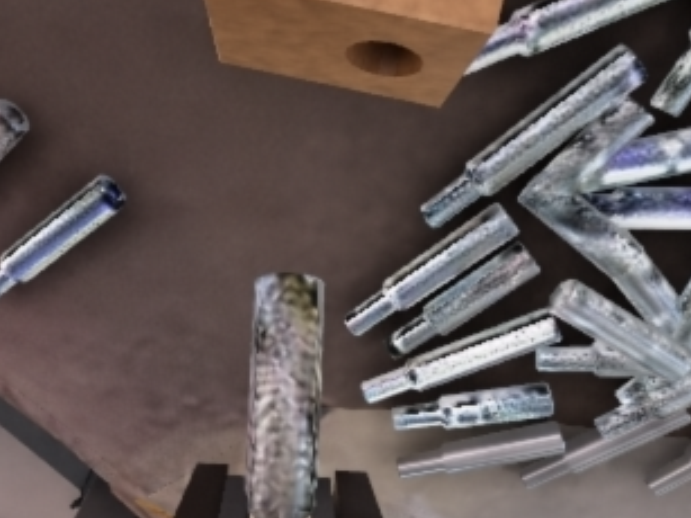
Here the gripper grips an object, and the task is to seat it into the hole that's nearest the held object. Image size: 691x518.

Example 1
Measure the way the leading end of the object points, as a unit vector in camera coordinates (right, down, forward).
[0.04, -0.99, 0.14]
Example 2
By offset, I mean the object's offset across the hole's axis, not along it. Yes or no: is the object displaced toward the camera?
No
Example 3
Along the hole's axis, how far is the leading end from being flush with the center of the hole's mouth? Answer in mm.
29 mm
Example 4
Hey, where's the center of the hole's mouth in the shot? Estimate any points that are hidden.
(383, 59)
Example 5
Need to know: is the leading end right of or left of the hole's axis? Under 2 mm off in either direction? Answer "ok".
left
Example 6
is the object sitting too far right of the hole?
no
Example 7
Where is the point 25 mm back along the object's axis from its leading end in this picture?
(281, 480)
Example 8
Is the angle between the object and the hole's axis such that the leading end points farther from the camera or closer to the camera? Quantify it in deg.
farther, 10°
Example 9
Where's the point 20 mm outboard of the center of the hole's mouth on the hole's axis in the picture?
(350, 218)
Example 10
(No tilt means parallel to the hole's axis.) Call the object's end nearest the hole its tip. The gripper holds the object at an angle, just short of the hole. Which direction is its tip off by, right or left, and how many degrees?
Left, 9 degrees
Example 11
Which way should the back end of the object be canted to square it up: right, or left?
It should be canted left.
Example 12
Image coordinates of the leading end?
(289, 280)
